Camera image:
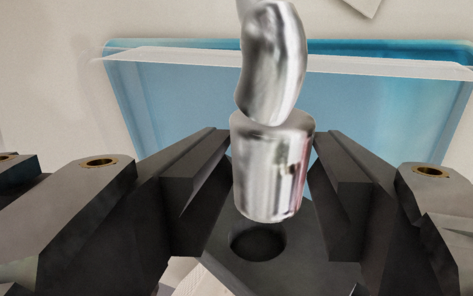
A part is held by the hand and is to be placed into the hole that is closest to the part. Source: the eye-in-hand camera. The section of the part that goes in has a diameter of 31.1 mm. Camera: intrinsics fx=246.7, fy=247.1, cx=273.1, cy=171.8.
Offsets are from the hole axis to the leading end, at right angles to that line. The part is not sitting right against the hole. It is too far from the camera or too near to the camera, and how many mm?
Too near to the camera, by 5.5 mm.
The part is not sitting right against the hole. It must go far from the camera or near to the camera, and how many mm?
Far from the camera, by 5.5 mm.
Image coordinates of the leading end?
x=267, y=199
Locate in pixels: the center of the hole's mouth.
x=258, y=236
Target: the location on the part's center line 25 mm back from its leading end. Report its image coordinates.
x=270, y=153
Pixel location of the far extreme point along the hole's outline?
x=259, y=215
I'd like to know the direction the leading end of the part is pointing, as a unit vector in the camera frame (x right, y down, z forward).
[-0.06, 0.82, 0.57]
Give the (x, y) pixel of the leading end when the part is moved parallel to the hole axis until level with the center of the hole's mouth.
x=264, y=244
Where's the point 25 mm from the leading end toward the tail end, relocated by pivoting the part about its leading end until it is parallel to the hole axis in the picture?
x=271, y=152
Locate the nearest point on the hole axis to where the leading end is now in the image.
x=260, y=191
